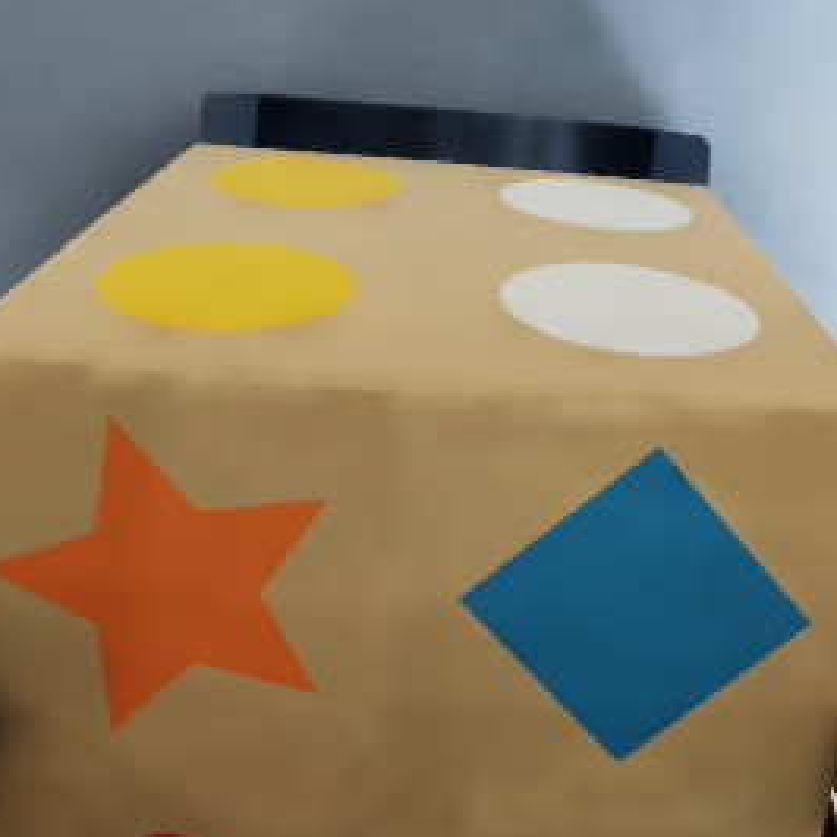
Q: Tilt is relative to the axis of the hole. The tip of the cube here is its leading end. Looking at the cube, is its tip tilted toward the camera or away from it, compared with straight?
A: toward

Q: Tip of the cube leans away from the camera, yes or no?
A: No

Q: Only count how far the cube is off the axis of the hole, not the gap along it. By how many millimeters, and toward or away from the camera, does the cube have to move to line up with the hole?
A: 3 mm toward the camera.
